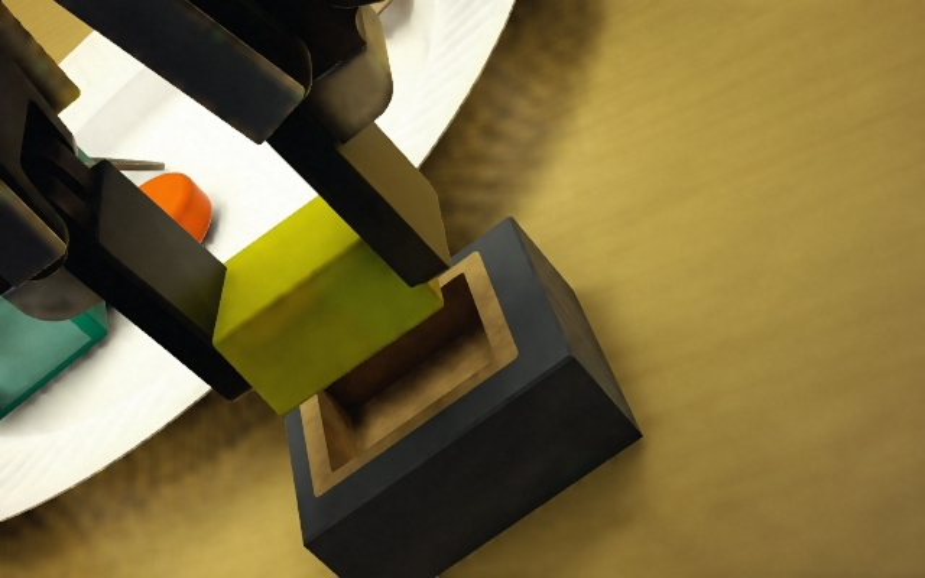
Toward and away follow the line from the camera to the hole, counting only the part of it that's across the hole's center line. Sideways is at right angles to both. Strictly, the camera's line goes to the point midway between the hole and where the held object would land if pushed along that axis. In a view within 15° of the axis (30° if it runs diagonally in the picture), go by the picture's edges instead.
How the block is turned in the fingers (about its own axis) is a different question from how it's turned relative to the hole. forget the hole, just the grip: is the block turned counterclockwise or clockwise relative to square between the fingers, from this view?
counterclockwise
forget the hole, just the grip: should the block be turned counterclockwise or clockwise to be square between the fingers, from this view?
clockwise
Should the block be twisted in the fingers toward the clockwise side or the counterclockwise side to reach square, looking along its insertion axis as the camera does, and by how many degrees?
the clockwise side, 6 degrees
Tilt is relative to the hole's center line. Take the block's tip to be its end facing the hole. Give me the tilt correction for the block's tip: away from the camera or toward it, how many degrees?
Away from the camera, 5°
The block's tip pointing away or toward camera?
toward
